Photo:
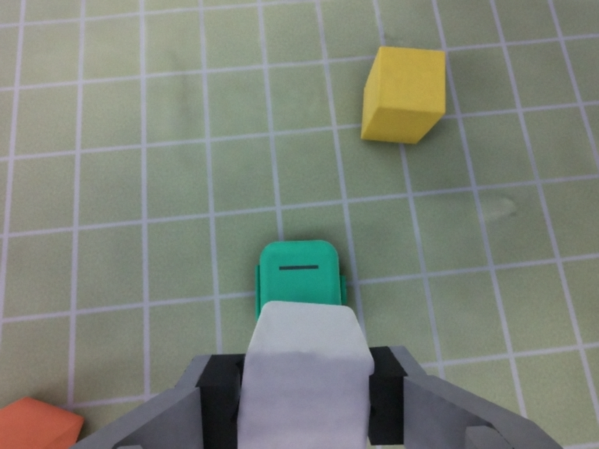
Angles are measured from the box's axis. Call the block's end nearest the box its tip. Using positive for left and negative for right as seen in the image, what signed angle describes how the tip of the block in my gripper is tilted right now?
2°
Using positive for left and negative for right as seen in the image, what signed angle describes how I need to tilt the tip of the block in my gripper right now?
-2°
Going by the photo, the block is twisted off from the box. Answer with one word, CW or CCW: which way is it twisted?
CW
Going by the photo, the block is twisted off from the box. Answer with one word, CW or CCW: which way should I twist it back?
CCW
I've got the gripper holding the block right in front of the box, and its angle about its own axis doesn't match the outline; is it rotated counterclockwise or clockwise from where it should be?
It's rotated 7° clockwise from where it should be.
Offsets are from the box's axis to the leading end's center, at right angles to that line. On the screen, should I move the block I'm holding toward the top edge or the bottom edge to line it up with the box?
top
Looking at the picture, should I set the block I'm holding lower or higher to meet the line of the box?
higher
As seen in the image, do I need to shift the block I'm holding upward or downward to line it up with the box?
upward
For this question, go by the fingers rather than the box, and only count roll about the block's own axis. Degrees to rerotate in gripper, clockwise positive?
-7°
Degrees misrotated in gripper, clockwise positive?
+7°
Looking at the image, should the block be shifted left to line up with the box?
Yes
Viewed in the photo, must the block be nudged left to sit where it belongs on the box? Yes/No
Yes
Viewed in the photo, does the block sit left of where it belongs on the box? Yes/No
No
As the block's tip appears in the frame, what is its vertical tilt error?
Tip tilted up
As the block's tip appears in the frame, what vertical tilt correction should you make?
Tip tilted down
